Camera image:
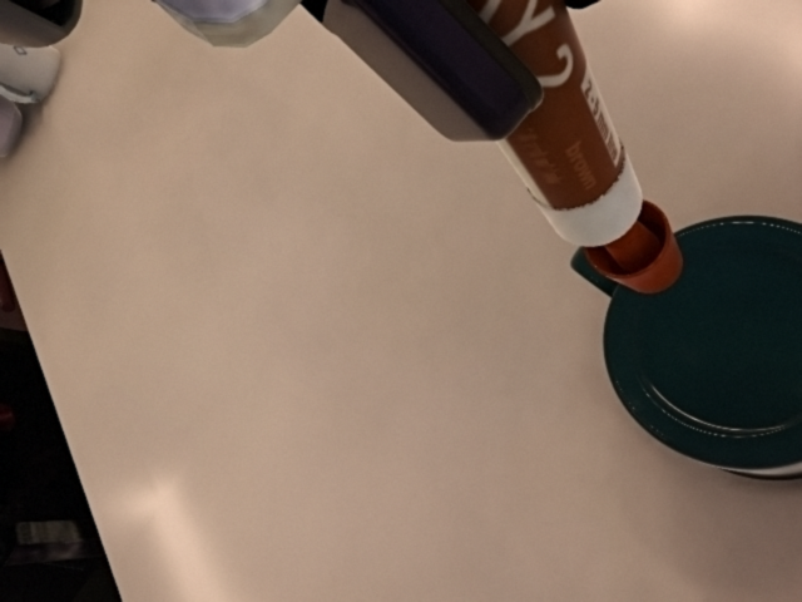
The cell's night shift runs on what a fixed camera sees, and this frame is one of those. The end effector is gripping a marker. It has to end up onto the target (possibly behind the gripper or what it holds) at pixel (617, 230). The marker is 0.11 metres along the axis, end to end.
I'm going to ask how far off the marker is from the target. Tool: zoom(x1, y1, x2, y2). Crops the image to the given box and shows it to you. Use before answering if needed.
zoom(510, 90, 700, 280)
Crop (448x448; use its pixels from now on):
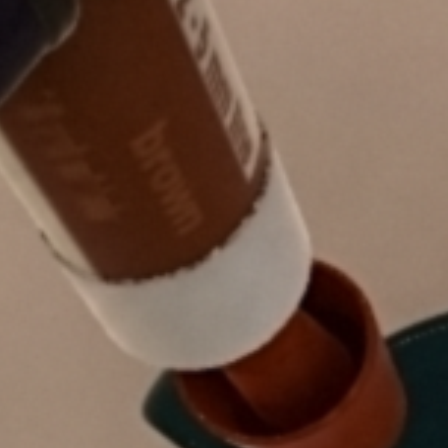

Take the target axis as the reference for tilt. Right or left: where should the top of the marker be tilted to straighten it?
left

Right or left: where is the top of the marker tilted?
right

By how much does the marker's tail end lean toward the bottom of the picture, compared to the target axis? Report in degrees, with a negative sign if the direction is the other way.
-6

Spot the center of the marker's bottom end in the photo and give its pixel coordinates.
(202, 279)

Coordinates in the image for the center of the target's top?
(252, 330)

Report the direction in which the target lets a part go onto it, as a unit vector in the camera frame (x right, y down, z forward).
[0.58, 0.23, 0.78]

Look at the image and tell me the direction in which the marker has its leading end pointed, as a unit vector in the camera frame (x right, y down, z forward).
[0.50, 0.33, 0.80]

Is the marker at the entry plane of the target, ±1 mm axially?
no

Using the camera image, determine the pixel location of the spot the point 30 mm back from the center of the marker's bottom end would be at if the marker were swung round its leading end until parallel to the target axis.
(57, 125)

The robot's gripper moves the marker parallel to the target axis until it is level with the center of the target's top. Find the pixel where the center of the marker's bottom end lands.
(250, 329)

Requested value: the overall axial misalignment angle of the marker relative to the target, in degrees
8°
